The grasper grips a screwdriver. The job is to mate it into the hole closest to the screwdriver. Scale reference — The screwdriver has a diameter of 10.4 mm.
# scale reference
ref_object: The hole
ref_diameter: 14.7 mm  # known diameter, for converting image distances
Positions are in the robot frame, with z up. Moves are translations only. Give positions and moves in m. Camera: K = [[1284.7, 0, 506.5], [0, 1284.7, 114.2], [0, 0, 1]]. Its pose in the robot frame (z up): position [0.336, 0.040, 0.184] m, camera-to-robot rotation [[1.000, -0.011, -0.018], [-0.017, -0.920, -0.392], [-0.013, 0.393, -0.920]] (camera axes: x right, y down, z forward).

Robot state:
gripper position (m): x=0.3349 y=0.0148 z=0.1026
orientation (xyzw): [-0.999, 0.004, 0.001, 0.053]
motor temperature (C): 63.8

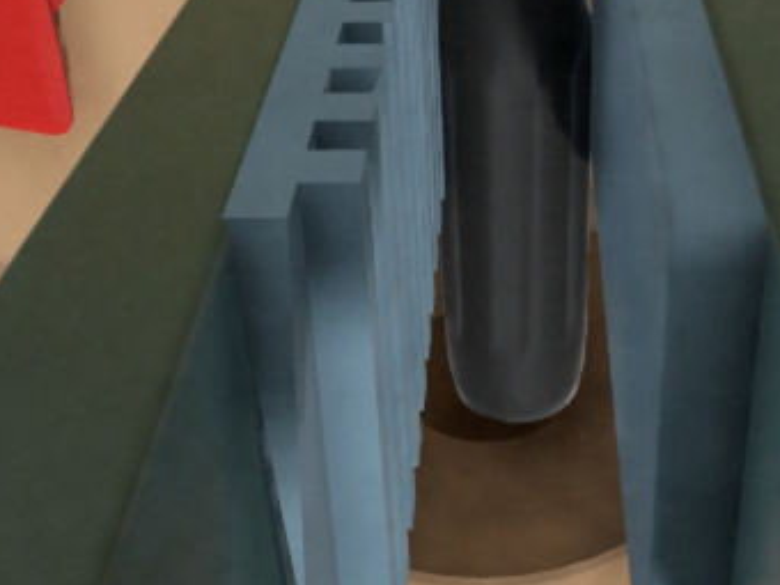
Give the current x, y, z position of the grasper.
x=0.3349 y=0.0148 z=0.1026

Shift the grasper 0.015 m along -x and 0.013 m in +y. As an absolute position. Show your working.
Now at x=0.3349 y=0.0148 z=0.1026
Move by x=-0.0150 y=0.0130 z=0.0000
x: 0.3349 - 0.0150 = 0.3199
y: 0.0148 + 0.0130 = 0.0278
z: 0.1026 + 0.0000 = 0.1026
Answer: x=0.3199 y=0.0278 z=0.1026
